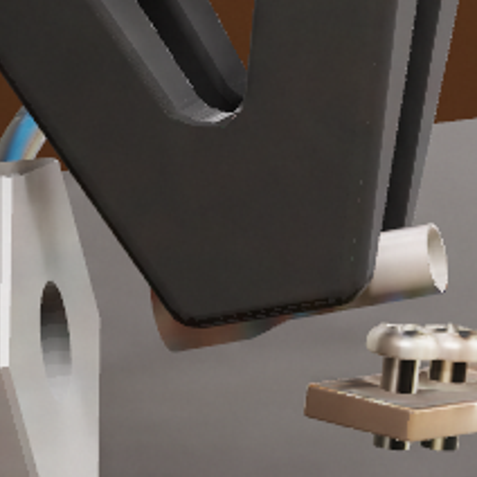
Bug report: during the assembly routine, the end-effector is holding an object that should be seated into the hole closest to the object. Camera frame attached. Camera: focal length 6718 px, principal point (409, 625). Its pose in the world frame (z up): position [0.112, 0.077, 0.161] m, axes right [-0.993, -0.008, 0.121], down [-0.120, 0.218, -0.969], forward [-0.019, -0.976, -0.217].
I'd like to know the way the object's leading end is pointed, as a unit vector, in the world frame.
[0.92, -0.23, -0.32]
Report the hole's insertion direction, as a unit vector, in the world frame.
[0.96, -0.16, -0.24]
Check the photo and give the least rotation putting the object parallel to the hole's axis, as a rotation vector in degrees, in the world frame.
[0, -5, 4]
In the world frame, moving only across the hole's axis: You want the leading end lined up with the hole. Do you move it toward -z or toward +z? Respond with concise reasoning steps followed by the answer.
Move toward the bottom of the picture ≈ 1.9 mm, along [-0.21, 0.17, -0.96]
Move away from the viewer ≈ 0.2 mm, along [-0.20, -0.97, -0.13]
z: 1.9 × -0.96 + 0.2 × -0.13 = -1.8 mm
So: -z
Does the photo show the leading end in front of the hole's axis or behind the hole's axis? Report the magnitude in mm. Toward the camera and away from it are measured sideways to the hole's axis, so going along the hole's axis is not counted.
In front, 0.2 mm
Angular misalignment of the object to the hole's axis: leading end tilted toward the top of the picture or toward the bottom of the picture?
Down
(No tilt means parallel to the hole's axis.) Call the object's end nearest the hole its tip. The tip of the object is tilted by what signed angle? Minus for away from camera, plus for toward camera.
-5°
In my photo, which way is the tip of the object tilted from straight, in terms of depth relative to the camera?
Away from the camera
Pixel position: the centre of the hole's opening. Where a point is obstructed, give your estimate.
(55, 341)
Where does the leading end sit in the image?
(166, 305)
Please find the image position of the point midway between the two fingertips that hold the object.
(290, 304)
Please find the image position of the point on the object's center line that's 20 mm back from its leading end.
(428, 259)
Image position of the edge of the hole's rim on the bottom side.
(61, 403)
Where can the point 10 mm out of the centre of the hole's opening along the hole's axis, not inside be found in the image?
(188, 329)
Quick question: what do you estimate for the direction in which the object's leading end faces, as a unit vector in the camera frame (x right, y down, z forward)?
[-0.95, 0.15, 0.28]
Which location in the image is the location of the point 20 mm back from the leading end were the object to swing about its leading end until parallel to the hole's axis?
(436, 281)
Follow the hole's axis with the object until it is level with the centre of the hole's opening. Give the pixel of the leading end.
(52, 316)
